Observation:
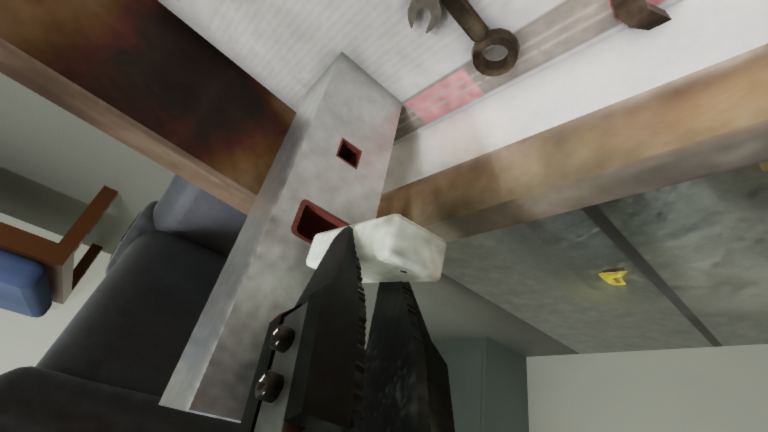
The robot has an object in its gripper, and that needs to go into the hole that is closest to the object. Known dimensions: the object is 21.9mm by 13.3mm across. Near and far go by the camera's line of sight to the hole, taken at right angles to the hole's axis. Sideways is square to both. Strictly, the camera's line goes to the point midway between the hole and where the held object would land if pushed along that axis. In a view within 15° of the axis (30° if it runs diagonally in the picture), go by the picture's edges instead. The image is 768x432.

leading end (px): (333, 258)
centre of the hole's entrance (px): (324, 230)
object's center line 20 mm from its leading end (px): (363, 255)
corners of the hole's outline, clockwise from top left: (306, 202), (350, 228), (343, 257), (295, 232)
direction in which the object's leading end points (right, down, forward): [-0.62, 0.16, 0.77]
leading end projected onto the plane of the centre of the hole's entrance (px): (320, 264)
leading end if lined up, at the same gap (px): (337, 222)
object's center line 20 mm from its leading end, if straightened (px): (364, 244)

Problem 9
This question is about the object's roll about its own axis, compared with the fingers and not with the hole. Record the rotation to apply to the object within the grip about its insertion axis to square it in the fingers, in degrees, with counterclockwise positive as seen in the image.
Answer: -10°

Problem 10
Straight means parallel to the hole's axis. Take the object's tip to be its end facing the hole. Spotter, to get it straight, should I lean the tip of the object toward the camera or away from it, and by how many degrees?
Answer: Toward the camera, 7°

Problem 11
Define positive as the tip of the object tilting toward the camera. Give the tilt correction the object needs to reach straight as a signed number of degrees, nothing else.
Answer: 7

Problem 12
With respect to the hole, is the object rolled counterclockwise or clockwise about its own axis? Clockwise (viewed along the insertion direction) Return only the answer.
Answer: counterclockwise

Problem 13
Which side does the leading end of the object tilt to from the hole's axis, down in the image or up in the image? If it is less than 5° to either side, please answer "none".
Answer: up

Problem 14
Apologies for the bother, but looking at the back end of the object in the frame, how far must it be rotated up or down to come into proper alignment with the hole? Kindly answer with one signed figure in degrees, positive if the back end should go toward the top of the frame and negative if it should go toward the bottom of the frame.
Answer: +8°

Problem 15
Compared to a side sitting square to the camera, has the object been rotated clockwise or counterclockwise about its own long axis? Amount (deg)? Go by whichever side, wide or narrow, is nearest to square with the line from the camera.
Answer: 27° clockwise

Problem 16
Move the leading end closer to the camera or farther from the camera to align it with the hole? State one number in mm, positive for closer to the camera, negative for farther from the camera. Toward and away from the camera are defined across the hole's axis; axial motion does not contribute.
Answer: -10
